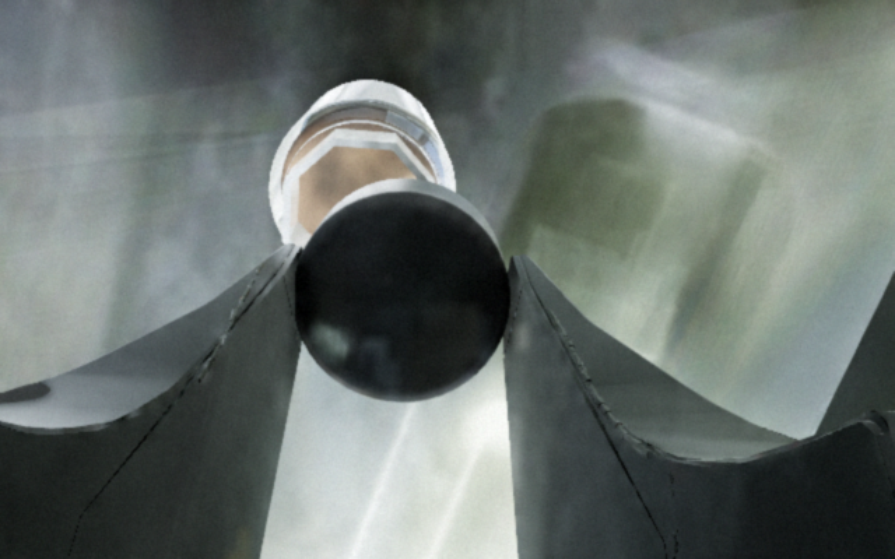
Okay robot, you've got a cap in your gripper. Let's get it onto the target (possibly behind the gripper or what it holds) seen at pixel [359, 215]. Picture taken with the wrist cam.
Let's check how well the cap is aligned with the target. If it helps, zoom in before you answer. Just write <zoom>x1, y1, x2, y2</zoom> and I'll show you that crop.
<zoom>170, 80, 530, 440</zoom>
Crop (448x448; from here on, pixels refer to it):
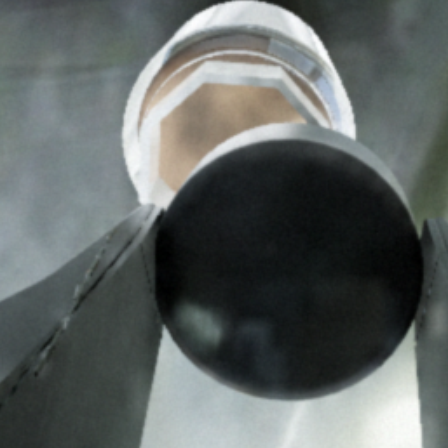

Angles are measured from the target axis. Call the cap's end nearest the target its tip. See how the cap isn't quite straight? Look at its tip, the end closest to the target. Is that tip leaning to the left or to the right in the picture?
Right

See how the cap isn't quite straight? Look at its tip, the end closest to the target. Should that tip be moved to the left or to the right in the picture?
Left

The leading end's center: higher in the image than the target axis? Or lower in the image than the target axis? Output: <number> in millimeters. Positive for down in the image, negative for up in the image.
+9.9

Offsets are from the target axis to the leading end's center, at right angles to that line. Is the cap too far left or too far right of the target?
right

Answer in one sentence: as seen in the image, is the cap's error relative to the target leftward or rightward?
Its error is rightward.

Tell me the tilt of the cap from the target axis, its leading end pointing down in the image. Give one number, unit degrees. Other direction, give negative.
+4

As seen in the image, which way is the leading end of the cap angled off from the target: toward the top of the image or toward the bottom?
bottom
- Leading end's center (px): [292, 244]
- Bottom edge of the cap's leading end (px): [293, 361]
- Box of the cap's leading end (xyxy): [169, 122, 415, 360]
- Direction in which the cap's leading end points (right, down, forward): [-0.01, -0.22, 0.97]
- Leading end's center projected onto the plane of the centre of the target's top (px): [291, 229]
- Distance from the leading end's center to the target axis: 12.9 mm
